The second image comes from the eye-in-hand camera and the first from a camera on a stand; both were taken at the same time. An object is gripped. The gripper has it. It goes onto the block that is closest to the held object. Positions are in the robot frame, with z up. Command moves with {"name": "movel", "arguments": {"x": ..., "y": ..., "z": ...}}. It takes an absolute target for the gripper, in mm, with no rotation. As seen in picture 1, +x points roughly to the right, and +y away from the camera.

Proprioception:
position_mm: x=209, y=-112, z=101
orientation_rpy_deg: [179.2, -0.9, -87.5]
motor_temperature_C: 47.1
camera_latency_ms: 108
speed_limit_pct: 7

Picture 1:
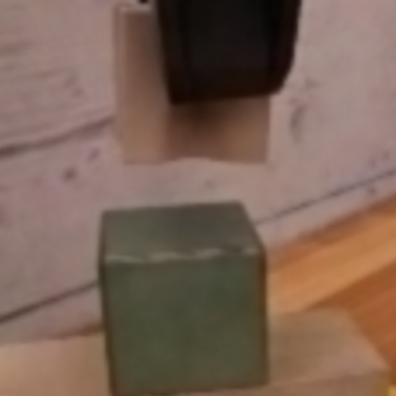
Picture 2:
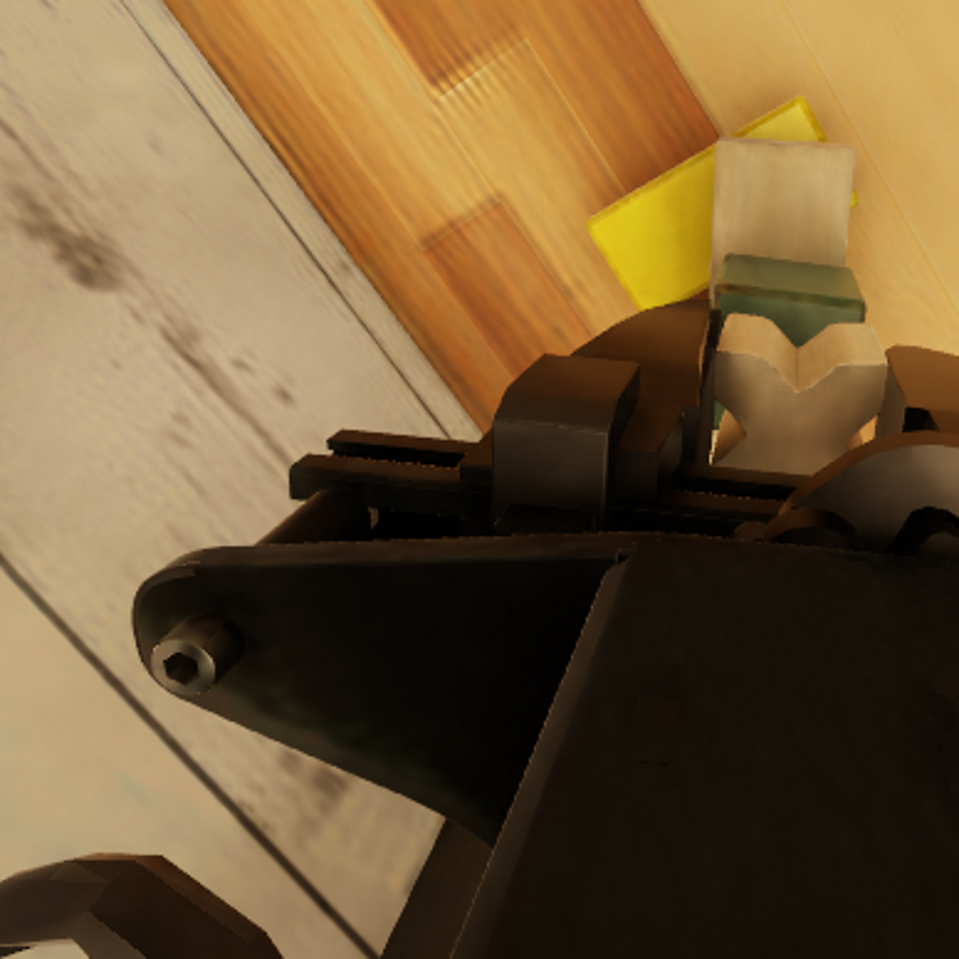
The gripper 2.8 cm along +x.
{"name": "movel", "arguments": {"x": 237, "y": -112, "z": 101}}
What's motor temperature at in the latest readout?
47.1 C
